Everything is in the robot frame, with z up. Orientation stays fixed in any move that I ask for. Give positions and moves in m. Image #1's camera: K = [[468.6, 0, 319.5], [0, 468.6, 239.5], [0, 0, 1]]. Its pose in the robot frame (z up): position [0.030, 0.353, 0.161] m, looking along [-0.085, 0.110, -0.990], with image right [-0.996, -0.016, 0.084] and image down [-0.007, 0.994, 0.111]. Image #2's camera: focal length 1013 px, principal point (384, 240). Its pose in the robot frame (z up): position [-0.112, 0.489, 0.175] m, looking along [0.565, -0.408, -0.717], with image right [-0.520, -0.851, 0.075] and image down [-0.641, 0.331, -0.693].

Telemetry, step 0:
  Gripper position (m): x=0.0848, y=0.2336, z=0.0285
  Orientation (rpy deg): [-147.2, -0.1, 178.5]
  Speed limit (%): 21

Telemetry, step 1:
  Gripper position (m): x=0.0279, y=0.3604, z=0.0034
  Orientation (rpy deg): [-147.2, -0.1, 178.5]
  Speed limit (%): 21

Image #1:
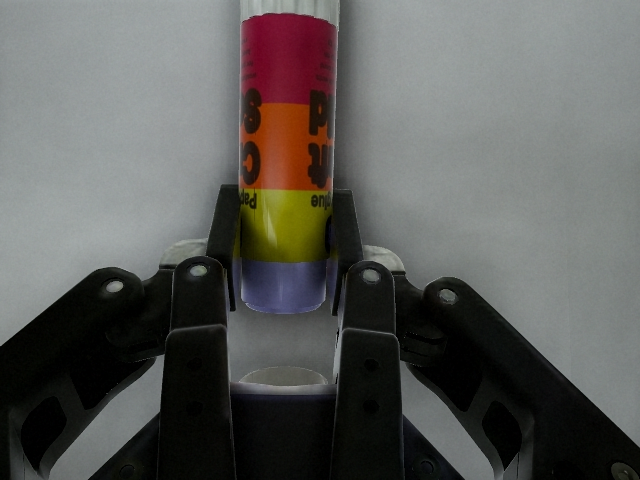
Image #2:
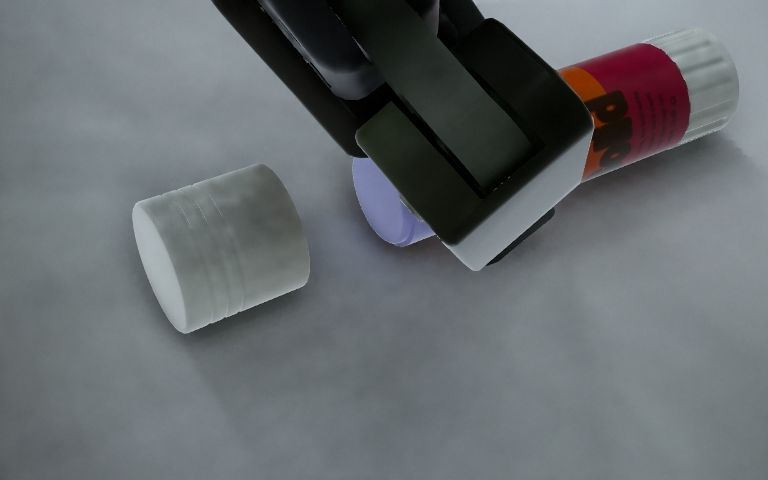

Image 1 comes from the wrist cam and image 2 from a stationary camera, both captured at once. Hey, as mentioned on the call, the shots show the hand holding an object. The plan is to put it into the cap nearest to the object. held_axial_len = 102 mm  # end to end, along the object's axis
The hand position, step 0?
x=0.0848, y=0.2336, z=0.0285
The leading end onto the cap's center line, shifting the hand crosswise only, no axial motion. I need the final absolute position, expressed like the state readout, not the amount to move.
x=0.0278, y=0.3604, z=0.0053
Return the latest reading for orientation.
[-147.2, -0.1, 178.5]
